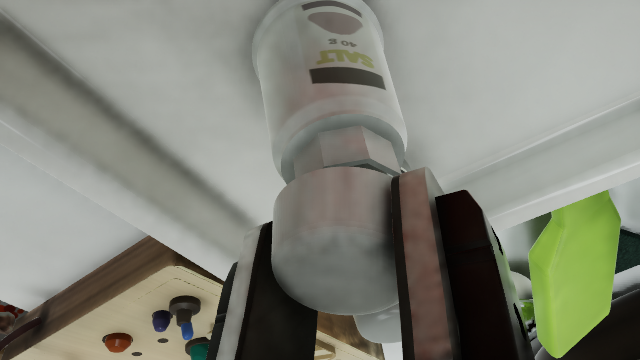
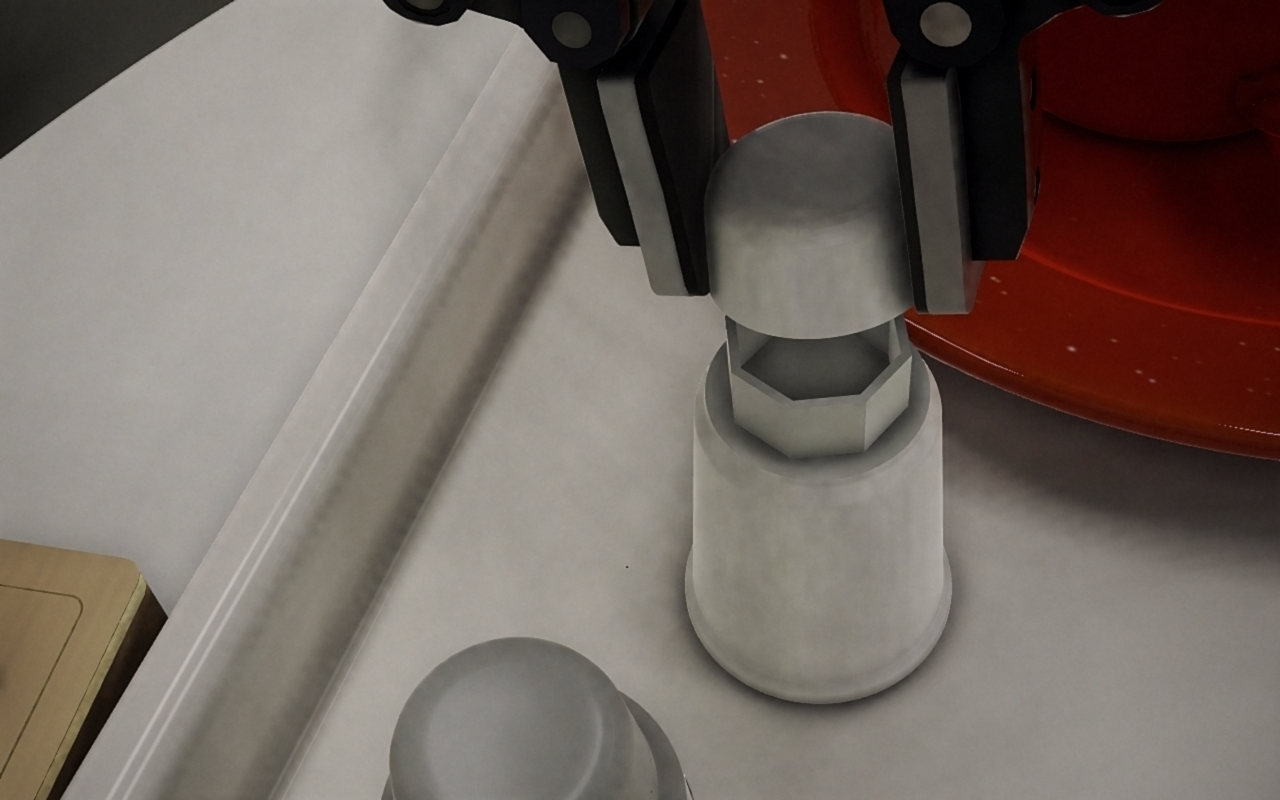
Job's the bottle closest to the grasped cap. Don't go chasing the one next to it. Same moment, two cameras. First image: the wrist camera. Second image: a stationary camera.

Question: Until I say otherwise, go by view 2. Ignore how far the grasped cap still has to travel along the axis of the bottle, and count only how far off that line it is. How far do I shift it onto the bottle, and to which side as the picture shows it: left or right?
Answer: 1.1 mm to the left
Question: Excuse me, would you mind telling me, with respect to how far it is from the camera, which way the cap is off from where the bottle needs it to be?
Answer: Too far from the camera
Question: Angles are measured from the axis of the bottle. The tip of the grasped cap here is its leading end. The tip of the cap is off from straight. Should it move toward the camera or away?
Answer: away
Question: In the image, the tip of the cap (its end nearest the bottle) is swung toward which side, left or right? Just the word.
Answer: right
